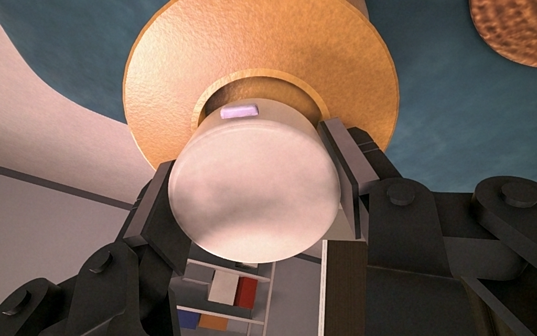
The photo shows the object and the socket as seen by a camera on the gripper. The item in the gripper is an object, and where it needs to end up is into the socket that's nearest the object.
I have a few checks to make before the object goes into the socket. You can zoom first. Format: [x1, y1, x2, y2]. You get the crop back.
[130, 40, 360, 270]
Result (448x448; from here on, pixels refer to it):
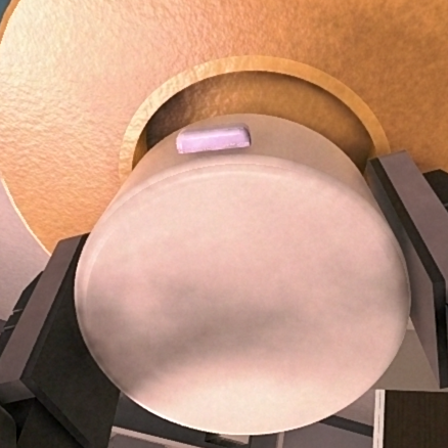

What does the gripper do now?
Swing the object's rear end 13° further from the camera, pivoting on its leading end. Shift the object 1.2 mm to the right and 3.4 mm nearer to the camera. Then guide it straight in.

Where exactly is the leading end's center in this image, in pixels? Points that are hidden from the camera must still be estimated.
(247,244)

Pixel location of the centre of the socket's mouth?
(256,191)

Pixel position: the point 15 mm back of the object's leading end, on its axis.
(246,283)

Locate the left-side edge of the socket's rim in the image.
(132,184)

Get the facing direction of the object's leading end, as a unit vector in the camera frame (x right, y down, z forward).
[-0.02, -0.48, 0.88]

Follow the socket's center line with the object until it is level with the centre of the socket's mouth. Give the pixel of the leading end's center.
(250,203)

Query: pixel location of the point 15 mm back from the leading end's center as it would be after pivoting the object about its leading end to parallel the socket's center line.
(244,298)

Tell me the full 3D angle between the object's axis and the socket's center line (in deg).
14°
